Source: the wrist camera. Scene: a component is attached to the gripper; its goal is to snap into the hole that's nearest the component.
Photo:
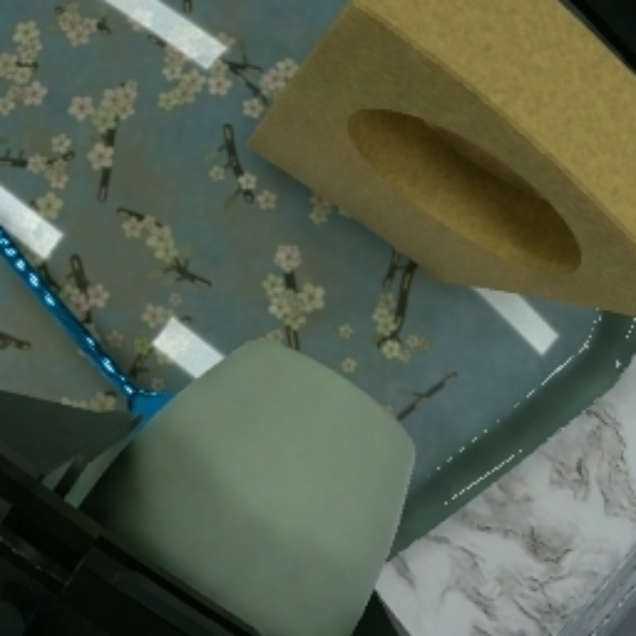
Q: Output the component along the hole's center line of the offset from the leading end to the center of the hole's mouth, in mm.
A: 57.5 mm
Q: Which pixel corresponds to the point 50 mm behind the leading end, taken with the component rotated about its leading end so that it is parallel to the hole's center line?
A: [222, 564]
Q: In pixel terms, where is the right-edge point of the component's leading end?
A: [414, 457]
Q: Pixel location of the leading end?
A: [329, 400]
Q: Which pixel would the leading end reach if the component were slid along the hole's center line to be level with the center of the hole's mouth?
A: [456, 205]
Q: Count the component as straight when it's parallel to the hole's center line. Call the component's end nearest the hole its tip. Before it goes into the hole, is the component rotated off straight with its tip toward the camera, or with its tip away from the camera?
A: It's rotated with its tip away from the camera.
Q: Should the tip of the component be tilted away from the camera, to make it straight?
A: No
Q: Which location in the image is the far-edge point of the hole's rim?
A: [443, 223]
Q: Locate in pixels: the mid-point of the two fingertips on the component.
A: [215, 548]
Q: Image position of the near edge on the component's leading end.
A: [346, 376]
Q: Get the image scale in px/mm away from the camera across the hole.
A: 1.3
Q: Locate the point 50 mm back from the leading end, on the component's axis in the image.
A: [212, 574]
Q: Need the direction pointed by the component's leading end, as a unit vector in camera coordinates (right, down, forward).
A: [0.55, -0.82, 0.14]
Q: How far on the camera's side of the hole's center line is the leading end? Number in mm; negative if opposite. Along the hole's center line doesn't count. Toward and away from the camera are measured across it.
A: -9.8
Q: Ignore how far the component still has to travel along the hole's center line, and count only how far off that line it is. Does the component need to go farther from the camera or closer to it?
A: Closer to the camera, by 9.8 mm.
